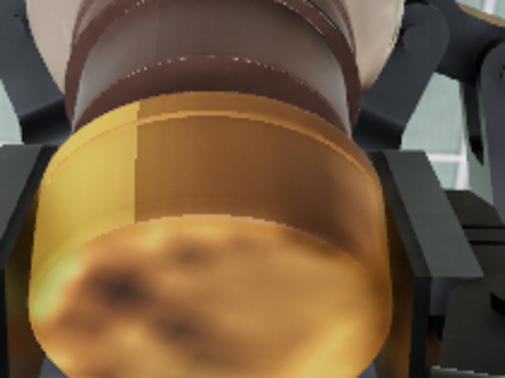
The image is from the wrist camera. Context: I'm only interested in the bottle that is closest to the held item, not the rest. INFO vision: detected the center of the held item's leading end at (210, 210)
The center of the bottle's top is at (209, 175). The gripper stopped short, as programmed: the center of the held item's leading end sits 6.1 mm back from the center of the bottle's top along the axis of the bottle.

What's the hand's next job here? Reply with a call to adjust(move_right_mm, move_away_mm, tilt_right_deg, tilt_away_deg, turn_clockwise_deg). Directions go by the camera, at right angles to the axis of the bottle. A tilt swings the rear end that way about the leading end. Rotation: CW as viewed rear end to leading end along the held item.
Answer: adjust(-0.1, -0.4, 0, -10, 0)
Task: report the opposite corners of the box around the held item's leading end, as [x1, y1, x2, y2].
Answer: [39, 90, 382, 310]
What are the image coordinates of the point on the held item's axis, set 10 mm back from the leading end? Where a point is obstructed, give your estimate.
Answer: (209, 281)
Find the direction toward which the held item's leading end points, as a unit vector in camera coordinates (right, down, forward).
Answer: [0.04, -0.70, 0.71]
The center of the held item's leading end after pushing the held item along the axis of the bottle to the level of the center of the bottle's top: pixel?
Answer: (210, 177)
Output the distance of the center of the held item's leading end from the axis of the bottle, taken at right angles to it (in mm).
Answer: 0
